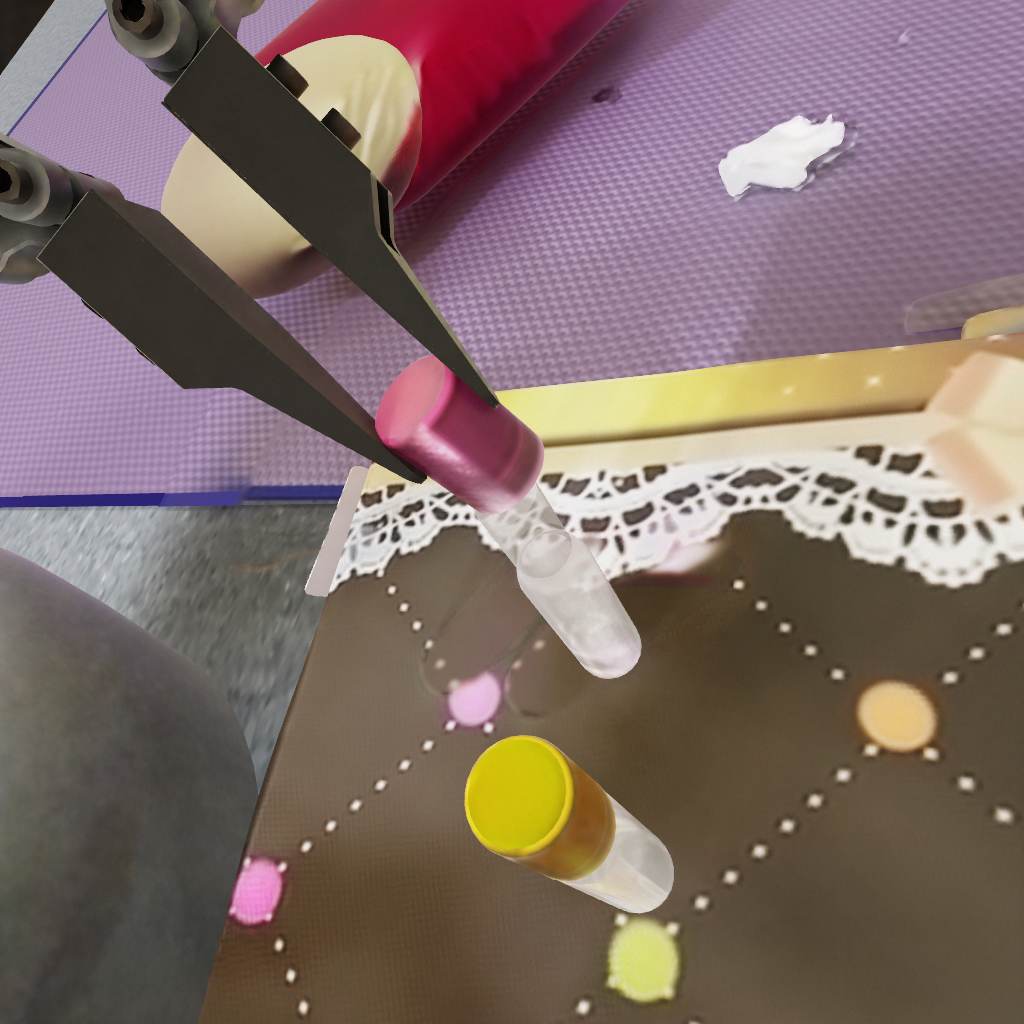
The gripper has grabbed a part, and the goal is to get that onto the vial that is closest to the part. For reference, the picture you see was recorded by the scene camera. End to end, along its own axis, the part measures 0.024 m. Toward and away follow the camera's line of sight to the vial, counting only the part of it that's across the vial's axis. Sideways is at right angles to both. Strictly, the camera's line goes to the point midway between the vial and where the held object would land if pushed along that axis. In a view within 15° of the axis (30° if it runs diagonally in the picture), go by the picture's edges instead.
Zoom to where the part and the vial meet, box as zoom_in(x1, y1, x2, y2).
zoom_in(380, 350, 600, 570)
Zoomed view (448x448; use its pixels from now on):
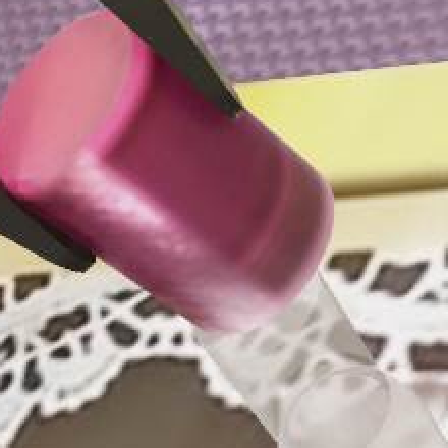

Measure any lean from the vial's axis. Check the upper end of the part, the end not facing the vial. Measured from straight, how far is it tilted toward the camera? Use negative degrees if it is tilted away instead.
-11°

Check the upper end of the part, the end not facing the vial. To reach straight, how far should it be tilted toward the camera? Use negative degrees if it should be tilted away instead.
11°

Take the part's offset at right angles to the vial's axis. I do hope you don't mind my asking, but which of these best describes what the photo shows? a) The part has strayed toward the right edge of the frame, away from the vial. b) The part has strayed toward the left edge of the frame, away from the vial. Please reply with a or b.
a

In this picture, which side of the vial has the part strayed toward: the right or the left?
It has strayed toward the right.

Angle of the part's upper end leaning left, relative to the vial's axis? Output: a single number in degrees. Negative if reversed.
+15

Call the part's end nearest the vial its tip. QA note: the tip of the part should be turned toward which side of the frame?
Left

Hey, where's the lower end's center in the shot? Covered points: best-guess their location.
(256, 248)

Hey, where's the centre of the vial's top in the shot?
(253, 296)

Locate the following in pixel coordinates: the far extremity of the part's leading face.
(225, 196)

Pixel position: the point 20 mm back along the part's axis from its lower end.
(92, 121)

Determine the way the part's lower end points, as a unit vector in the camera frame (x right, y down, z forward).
[0.62, 0.46, 0.63]

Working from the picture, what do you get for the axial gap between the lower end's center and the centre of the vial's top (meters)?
0.0063 m

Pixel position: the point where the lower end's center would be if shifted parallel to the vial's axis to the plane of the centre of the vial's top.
(282, 287)

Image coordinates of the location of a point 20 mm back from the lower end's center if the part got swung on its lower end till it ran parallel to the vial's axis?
(159, 103)
